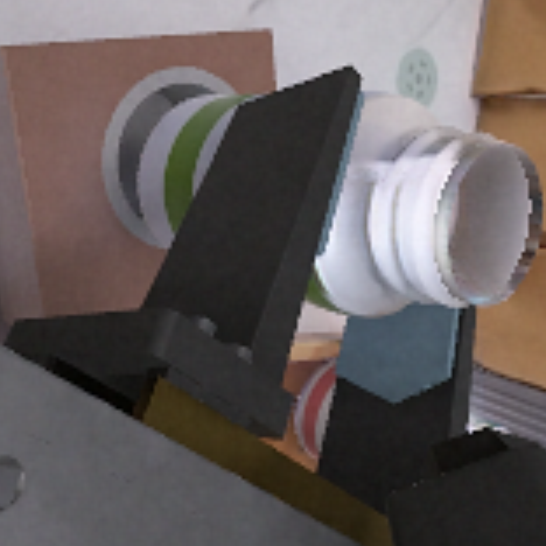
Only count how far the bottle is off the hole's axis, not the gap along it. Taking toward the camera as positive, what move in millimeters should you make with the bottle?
-8.6 mm
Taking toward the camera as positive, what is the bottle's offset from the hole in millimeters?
8.6 mm
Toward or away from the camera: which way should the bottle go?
Away from the camera
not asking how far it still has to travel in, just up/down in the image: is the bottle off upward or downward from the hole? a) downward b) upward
a
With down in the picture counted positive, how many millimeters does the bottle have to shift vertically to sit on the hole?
-4.8 mm
